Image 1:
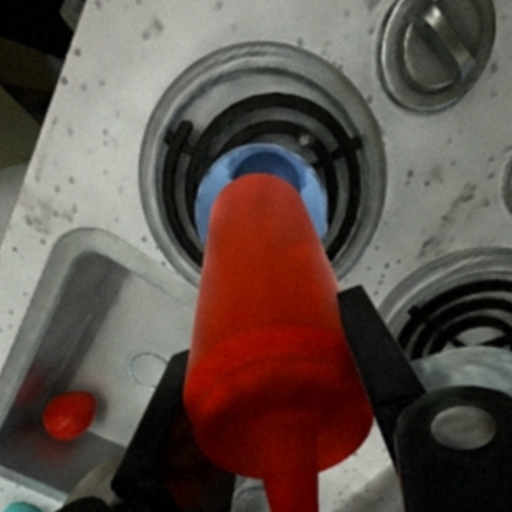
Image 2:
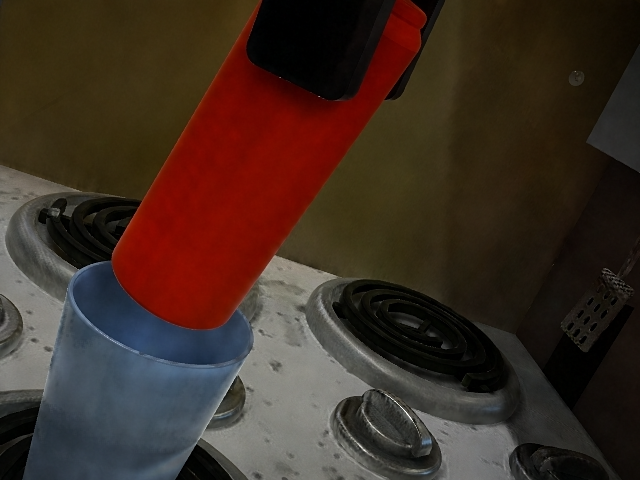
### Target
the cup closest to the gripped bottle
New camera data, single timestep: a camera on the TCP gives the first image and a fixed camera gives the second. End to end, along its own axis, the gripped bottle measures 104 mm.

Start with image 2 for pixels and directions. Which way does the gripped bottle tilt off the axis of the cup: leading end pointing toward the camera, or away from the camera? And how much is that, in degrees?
Away, 4.9 degrees

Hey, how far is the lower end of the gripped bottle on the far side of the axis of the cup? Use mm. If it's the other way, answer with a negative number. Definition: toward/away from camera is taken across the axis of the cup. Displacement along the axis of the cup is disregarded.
-0.5

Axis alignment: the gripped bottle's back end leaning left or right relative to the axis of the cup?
Right

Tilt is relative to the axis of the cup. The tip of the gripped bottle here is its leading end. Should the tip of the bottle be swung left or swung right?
It should be swung right.
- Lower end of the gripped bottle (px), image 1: (258, 222)
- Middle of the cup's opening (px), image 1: (261, 218)
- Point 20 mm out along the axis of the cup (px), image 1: (259, 231)
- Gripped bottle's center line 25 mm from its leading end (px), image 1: (263, 256)
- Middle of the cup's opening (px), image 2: (164, 310)
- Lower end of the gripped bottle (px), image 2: (171, 286)
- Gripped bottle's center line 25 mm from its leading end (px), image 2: (221, 209)
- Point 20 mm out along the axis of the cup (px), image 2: (190, 241)
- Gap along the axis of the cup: 7.1 mm
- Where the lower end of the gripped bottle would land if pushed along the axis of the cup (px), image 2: (162, 310)
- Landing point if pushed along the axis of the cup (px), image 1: (259, 218)

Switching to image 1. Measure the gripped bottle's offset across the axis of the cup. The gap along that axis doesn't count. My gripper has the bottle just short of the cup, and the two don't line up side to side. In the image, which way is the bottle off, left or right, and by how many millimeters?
Left, 0.8 mm
